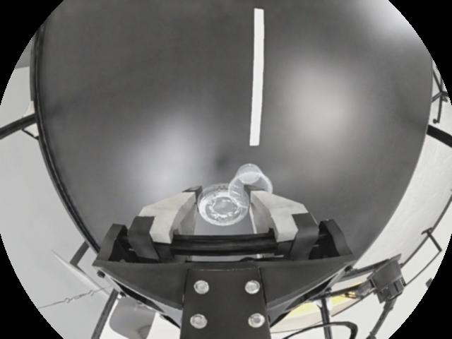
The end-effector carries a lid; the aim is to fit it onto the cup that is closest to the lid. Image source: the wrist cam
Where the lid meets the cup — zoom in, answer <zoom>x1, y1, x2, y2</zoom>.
<zoom>140, 100, 310, 270</zoom>
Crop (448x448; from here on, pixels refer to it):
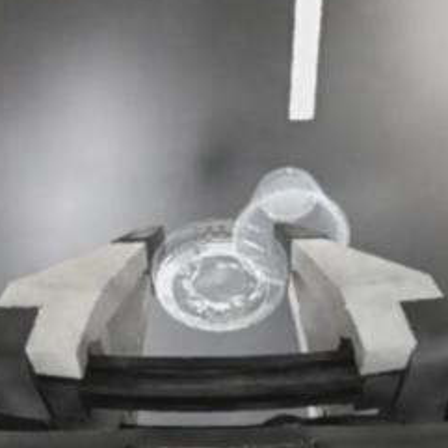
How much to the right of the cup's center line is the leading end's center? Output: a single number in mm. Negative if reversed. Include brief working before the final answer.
Leading end at (220, 274), cup at (291, 242)
Gap along the axis ≈ 15.3 mm
Pushed straight on, it lands at (224, 248)
Its miss has a component of 66.8 px left
Scale that way ≈ 2.72 px/mm
Offset = 66.8 / 2.72 = 24.6 mm
Final answer: -24.6
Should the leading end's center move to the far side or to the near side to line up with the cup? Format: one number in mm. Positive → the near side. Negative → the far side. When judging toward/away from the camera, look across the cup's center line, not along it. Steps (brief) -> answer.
Leading end at (220, 274), cup at (291, 242)
Gap along the axis ≈ 15.3 mm
Pushed straight on, it lands at (224, 248)
Its miss has a component of 9.4 px to the far side
Scale that way ≈ 2.21 px/mm
Offset = 9.4 / 2.21 = 4.3 mm
Final answer: 4.3
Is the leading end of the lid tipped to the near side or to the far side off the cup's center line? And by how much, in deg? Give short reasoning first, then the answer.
If it were straight, the lid would be seen about 40° from end-on
It's seen about 43° from end-on
Its tail end leans 43 - 40 = 3° to the far side, so its leading end points to the near side
Final answer: near side, 3 deg
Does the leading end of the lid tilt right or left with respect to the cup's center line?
left
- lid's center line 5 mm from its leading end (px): (220, 284)
